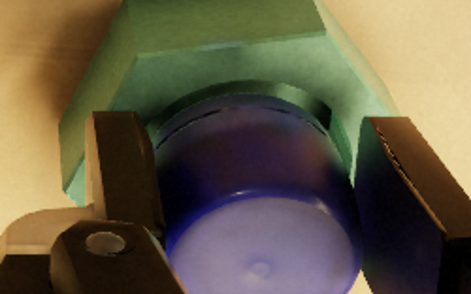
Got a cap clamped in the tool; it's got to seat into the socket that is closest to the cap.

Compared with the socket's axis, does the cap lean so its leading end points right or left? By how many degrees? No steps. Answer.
1° right
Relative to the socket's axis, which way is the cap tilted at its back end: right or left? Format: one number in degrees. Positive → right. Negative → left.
-1
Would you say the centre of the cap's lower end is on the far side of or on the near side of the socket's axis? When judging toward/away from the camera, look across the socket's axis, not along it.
Near side
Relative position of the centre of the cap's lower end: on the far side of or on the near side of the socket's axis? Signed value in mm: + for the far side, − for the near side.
-2.2
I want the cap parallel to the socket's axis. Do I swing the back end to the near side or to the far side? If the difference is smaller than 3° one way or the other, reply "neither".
neither
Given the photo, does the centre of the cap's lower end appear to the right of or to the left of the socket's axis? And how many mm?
0.2 mm left
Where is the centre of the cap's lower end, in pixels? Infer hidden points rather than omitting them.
[236, 169]
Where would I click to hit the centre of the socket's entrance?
[238, 172]
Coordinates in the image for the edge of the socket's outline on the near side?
[215, 84]
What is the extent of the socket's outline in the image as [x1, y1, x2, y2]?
[126, 80, 351, 256]
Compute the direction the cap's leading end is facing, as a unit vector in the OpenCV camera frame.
[0.01, -0.51, 0.86]
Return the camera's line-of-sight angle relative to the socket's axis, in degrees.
41
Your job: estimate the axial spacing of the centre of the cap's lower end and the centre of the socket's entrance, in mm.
1.8
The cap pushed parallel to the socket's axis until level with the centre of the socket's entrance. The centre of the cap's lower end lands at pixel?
[234, 162]
